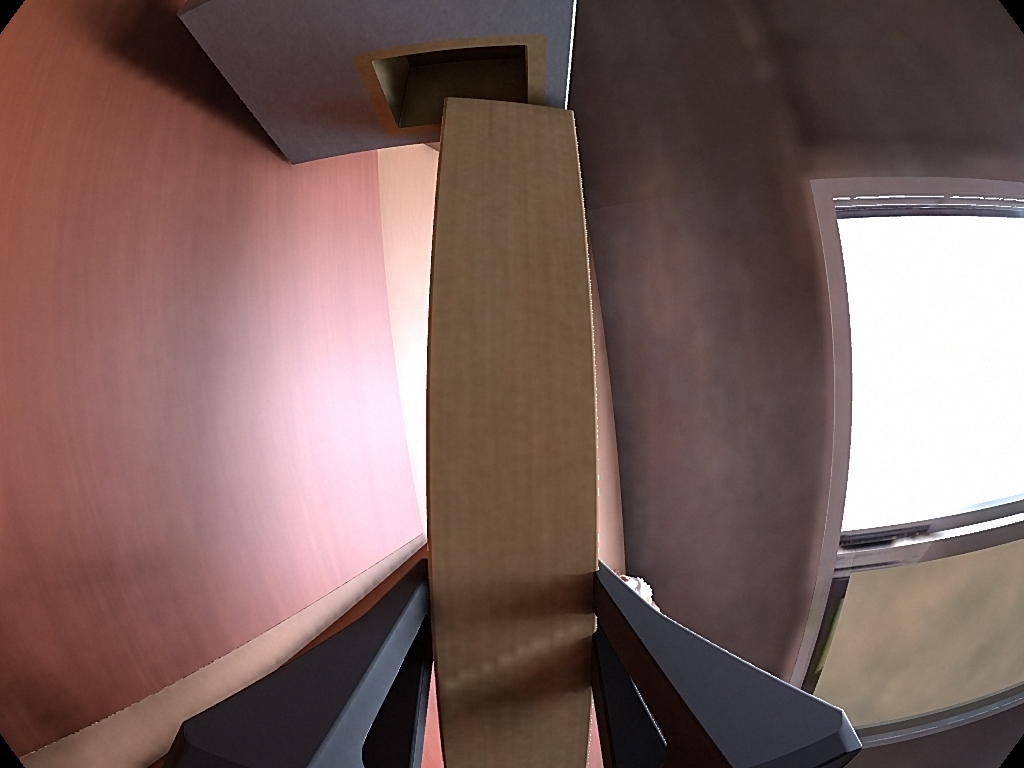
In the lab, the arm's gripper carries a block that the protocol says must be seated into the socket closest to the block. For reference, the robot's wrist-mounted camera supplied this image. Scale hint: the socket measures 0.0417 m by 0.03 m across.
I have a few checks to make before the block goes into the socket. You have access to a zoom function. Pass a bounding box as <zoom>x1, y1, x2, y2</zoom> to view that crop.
<zoom>210, 0, 840, 630</zoom>
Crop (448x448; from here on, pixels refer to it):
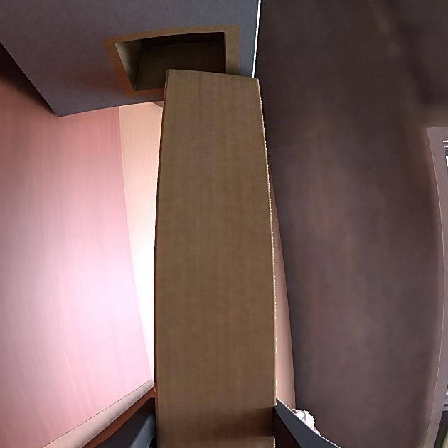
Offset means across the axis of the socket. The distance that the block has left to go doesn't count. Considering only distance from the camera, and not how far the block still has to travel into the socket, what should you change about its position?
Move it closer to the camera
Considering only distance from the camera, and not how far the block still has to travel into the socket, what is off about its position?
It is too far from the camera
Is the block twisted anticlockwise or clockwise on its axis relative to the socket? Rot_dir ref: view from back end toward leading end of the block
Clockwise
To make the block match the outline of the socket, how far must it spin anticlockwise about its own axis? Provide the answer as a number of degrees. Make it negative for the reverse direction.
12
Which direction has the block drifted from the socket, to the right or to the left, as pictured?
It has drifted to the right.
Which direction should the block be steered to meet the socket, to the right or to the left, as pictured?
It should be steered to the left.
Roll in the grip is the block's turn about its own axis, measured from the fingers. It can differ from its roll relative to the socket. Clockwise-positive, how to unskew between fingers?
-9°
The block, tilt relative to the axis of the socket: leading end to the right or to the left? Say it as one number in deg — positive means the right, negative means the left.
0
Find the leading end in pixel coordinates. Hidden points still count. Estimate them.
(208, 92)
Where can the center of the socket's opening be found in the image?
(174, 62)
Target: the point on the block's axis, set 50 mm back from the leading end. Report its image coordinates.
(209, 190)
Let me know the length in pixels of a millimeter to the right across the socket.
2.5
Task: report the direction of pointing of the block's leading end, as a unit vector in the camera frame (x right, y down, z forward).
[-0.01, -0.99, 0.15]
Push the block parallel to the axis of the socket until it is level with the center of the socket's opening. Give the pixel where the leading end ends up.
(208, 90)
